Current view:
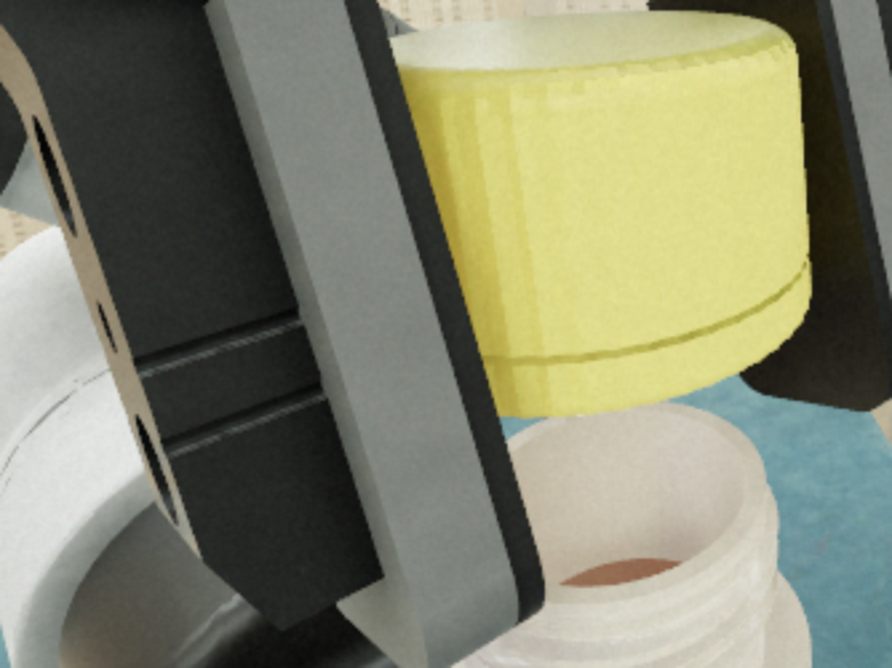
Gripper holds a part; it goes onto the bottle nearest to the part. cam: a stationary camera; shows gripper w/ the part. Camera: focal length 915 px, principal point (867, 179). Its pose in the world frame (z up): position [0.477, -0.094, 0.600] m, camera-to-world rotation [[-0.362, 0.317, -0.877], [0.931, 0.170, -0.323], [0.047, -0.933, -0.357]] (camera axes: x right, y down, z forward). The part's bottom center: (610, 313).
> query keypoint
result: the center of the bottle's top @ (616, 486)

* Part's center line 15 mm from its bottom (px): (587, 123)
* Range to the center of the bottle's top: 8.3 cm
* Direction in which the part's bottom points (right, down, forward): [0.02, 0.95, 0.30]
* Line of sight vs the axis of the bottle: 51°
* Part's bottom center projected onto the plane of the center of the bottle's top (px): (620, 487)
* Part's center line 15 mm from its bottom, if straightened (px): (598, 127)
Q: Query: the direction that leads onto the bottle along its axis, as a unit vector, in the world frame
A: [0.00, 0.00, -1.00]
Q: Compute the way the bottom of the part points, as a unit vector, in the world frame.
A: [0.03, 0.09, -1.00]
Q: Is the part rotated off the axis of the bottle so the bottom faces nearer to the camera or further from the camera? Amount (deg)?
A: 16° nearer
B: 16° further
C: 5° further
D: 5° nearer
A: D
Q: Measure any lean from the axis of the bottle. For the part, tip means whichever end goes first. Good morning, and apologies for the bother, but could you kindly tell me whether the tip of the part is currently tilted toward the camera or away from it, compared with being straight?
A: Toward
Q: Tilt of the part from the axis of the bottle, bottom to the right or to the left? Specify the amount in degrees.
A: 3° right
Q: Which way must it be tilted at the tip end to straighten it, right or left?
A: left
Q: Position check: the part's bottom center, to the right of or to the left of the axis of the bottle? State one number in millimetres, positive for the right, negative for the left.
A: 0.3
